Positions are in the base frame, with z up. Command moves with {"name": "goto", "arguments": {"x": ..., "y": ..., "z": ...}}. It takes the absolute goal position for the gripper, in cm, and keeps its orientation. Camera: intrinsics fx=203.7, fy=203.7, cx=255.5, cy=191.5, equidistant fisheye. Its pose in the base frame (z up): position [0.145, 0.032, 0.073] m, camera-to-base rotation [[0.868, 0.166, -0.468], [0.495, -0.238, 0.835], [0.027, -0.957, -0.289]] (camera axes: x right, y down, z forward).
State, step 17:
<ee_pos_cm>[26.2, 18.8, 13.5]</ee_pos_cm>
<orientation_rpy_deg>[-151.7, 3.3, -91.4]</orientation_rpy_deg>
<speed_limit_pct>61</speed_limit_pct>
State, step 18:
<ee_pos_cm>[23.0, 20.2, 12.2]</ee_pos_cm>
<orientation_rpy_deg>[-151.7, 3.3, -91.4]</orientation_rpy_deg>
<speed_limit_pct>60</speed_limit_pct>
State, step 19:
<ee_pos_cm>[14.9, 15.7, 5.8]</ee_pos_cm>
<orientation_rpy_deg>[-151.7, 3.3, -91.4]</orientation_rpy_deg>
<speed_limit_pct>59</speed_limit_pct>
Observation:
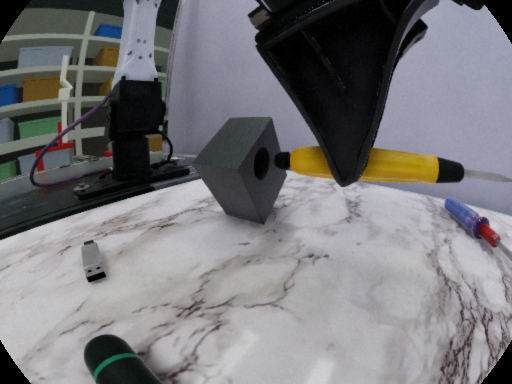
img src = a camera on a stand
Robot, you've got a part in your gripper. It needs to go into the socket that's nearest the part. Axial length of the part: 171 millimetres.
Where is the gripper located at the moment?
[14.9, 15.7, 5.8]
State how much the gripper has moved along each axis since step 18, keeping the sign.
[-8.1, -4.5, -6.4]
